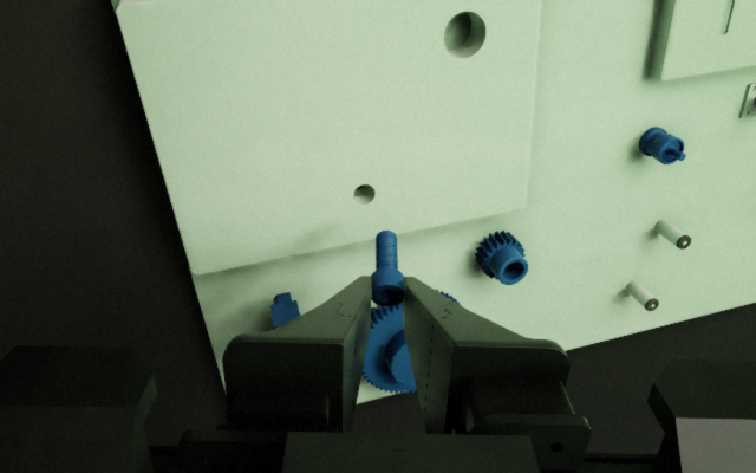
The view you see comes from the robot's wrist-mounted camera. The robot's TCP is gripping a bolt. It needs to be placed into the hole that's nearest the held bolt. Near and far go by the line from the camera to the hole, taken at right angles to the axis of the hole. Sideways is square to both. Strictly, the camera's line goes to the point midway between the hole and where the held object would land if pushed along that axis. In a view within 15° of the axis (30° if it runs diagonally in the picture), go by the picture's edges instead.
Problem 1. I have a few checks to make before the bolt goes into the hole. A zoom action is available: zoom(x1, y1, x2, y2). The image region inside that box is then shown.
zoom(290, 130, 450, 290)
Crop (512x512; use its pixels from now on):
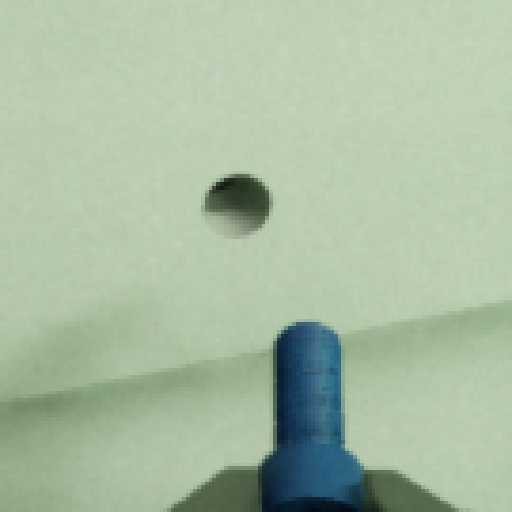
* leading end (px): (307,345)
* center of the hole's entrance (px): (236,207)
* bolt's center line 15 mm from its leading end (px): (310,439)
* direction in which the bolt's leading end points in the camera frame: [-0.01, -0.72, 0.69]
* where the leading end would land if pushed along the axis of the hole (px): (258,255)
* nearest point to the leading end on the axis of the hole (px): (284,294)

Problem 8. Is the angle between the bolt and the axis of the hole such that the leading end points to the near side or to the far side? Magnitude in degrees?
9 degrees to the near side

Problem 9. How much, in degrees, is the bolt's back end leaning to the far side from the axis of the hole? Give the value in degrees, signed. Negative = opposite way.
9

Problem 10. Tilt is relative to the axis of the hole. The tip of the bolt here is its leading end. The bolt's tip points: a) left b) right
b

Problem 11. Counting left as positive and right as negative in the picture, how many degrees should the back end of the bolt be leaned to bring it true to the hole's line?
-19°

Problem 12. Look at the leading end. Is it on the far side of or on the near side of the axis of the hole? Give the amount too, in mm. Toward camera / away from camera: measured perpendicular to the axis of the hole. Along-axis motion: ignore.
8.0 mm to the far side

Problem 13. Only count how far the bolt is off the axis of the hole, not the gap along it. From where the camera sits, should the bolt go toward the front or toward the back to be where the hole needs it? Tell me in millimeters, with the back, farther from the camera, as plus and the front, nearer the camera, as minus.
-8.0 mm
